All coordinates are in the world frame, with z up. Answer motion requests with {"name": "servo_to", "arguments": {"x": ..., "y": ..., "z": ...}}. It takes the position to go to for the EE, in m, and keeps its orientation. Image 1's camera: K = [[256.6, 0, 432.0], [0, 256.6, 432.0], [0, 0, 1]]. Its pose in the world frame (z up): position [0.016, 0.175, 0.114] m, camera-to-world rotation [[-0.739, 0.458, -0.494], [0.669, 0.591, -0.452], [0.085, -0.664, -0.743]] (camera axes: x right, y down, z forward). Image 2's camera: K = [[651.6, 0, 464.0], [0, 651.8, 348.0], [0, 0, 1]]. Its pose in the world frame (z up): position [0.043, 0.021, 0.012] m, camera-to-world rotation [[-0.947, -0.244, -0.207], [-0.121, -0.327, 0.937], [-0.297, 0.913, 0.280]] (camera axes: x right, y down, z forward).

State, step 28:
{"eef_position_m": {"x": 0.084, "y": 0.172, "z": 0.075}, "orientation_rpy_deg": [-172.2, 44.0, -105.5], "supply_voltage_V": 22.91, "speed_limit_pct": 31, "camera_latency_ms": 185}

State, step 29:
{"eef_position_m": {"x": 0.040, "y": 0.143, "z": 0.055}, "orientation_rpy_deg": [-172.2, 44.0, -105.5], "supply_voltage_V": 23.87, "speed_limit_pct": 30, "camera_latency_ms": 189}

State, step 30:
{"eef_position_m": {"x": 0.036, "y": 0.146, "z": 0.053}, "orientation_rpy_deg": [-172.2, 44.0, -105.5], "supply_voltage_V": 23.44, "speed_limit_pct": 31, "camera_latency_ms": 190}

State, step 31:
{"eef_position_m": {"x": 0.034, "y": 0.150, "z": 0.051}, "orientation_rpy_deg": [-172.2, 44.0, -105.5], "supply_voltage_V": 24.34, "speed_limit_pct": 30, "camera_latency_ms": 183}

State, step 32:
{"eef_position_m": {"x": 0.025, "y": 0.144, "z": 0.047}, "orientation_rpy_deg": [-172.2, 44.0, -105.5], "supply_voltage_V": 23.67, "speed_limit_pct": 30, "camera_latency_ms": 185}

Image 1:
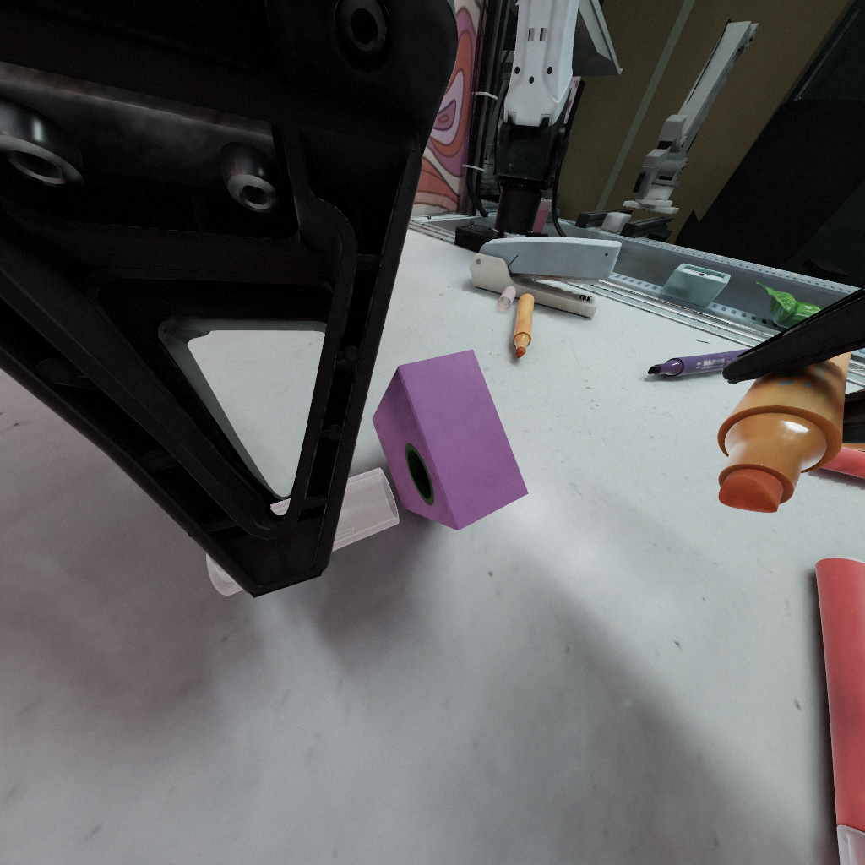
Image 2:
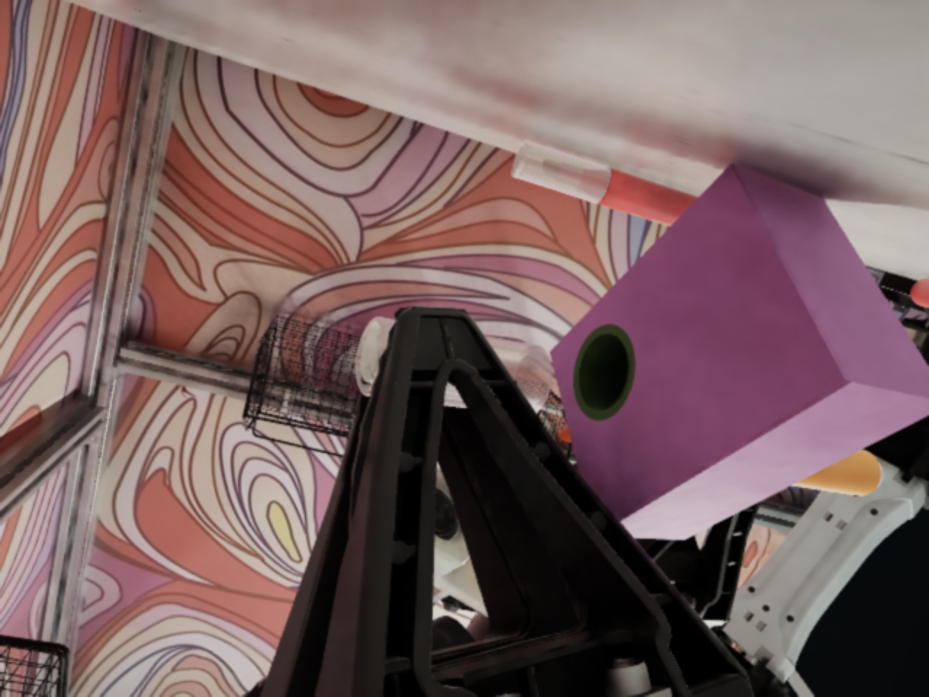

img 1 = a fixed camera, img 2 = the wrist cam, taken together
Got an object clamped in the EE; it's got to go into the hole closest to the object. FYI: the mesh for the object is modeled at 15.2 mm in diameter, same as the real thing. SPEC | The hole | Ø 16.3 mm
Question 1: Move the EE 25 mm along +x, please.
{"name": "servo_to", "arguments": {"x": 0.050, "y": 0.144, "z": 0.047}}
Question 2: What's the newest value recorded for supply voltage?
23.67 V
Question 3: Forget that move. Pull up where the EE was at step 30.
{"x": 0.036, "y": 0.146, "z": 0.053}
